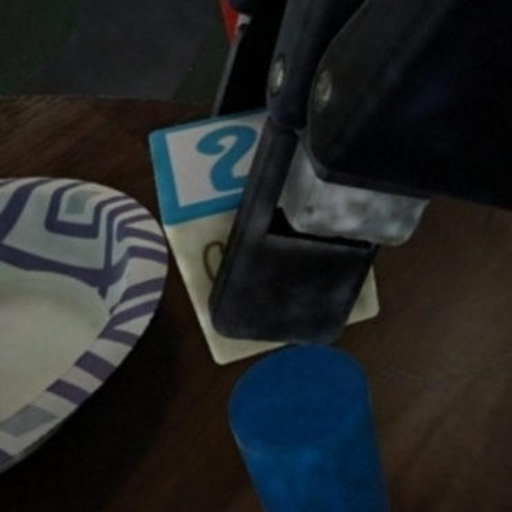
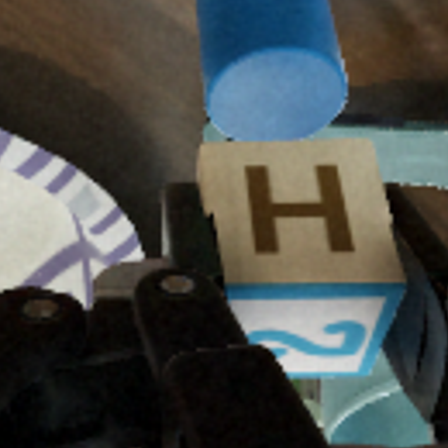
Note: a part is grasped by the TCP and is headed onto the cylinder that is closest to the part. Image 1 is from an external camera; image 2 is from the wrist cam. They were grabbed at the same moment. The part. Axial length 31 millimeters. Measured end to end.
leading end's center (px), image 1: (283, 289)
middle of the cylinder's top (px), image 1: (298, 393)
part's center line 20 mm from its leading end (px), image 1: (260, 205)
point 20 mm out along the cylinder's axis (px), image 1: (279, 325)
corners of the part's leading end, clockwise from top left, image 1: (195, 265), (336, 224), (381, 316), (217, 371)
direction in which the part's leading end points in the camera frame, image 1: [0.07, 0.78, 0.63]
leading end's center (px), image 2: (275, 189)
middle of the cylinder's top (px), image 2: (276, 100)
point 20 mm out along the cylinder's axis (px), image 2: (287, 175)
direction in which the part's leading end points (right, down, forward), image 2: [-0.01, -0.78, 0.63]
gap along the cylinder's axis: 26 mm
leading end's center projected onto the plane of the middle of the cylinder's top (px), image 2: (261, 91)
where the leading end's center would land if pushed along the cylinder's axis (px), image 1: (307, 378)
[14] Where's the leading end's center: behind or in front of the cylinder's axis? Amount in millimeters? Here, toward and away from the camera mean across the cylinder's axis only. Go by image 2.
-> 3 mm in front
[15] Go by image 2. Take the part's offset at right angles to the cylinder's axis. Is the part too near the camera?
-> Yes
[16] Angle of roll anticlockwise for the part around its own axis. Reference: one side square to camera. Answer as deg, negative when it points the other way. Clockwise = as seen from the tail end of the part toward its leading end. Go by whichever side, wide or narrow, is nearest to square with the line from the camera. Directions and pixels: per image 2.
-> -11
